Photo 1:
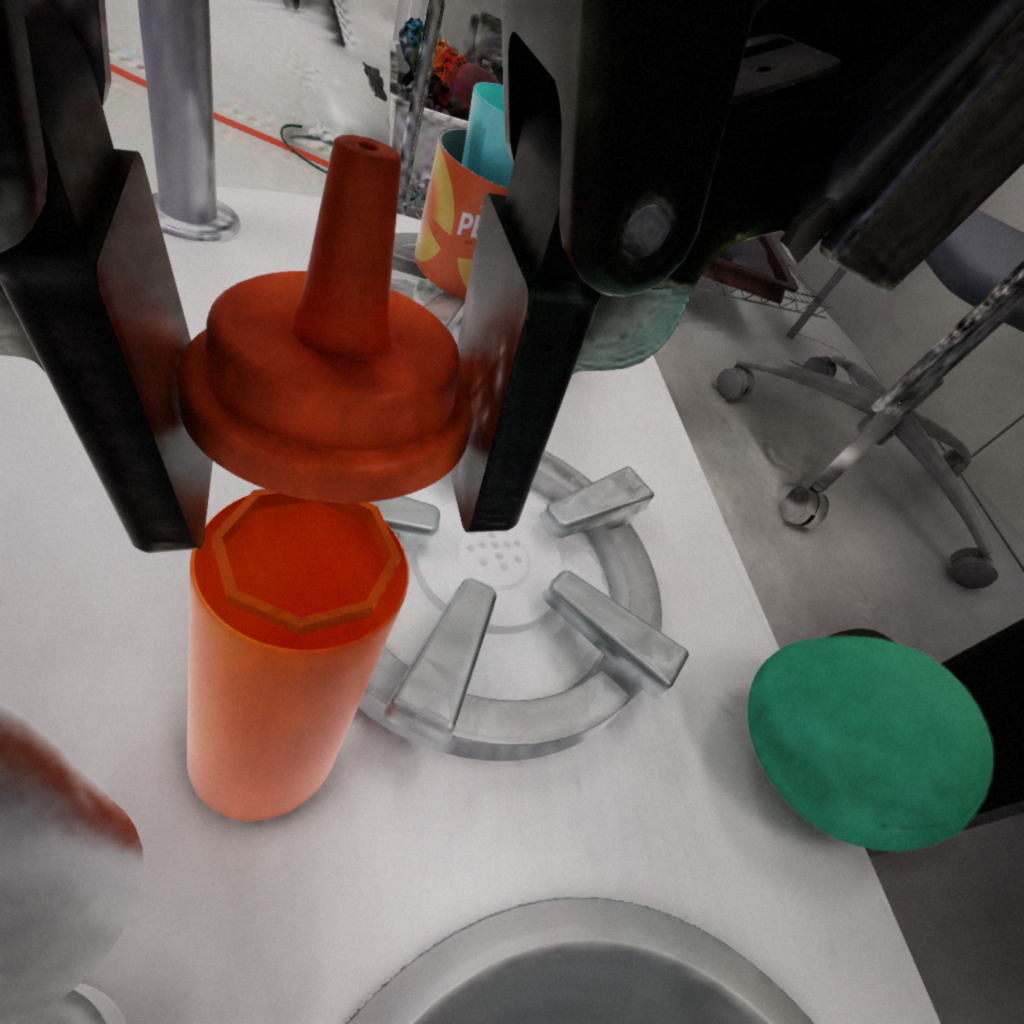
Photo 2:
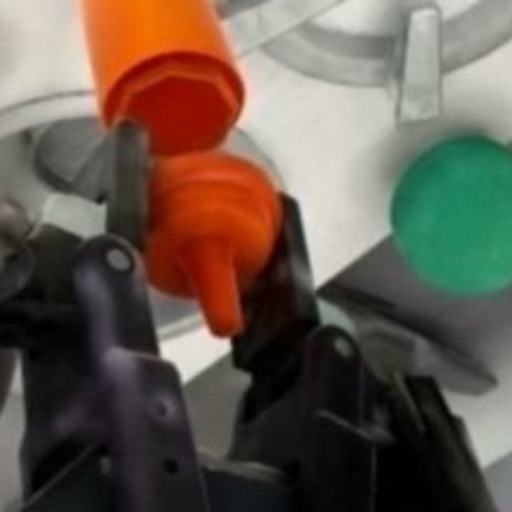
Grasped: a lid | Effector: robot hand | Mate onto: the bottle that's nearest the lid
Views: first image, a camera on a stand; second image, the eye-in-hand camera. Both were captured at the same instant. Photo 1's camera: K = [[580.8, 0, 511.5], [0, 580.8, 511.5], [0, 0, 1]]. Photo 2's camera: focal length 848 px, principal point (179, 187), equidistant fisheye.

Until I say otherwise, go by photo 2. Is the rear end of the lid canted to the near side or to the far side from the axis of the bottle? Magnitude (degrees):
Near side, 5°
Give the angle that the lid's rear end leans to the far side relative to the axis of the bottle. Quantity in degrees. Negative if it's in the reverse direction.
-5
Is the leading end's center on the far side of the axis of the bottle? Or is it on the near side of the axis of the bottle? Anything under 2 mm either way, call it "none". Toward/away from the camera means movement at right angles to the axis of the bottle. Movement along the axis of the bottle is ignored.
none
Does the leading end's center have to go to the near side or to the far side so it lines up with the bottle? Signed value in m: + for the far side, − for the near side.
-0.0005
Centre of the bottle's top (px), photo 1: (311, 545)
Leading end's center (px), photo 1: (335, 410)
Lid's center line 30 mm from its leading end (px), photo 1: (349, 153)
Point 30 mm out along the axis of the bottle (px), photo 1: (329, 408)
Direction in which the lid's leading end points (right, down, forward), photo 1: [-0.25, 0.68, 0.69]
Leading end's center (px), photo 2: (196, 214)
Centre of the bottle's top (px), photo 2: (177, 118)
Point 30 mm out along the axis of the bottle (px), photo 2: (194, 213)
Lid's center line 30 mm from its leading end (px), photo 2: (216, 325)
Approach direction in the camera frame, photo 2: [-0.12, -0.72, 0.68]
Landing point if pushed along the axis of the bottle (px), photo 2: (179, 119)
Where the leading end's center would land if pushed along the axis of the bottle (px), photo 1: (316, 546)
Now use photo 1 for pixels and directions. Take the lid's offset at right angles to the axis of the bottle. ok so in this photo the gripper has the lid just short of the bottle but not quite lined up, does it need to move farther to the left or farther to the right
farther to the left
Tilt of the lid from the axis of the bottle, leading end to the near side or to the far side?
Near side
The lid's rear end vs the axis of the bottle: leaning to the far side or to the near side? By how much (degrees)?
Far side, 3°
